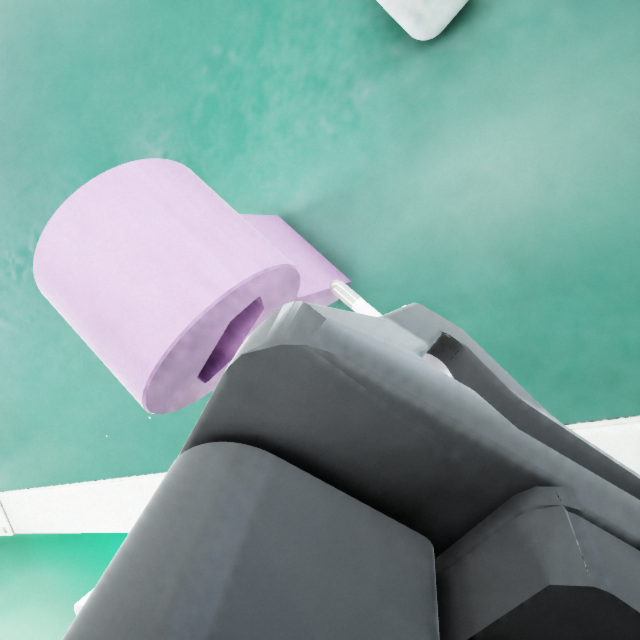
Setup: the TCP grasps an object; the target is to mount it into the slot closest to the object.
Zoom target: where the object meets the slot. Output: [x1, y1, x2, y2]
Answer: [130, 140, 480, 490]
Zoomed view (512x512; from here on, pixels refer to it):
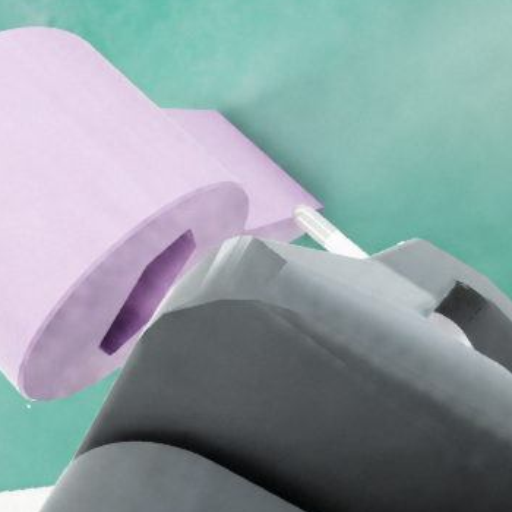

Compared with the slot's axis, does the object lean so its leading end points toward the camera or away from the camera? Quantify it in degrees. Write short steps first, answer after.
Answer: If it were straight, the object would be seen about 76° from end-on
It's seen about 69° from end-on
Its rear end leans 76 - 69 = 7° toward the camera, so its leading end points away from the camera
Answer: away, 7°

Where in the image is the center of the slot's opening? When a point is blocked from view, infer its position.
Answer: x=147, y=296

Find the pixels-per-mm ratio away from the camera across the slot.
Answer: 1.7

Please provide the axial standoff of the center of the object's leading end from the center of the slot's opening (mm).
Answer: 10.9 mm

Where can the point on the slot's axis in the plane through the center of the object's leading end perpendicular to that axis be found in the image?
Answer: x=186, y=336

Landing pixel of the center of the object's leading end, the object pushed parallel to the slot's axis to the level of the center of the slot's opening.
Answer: x=229, y=207
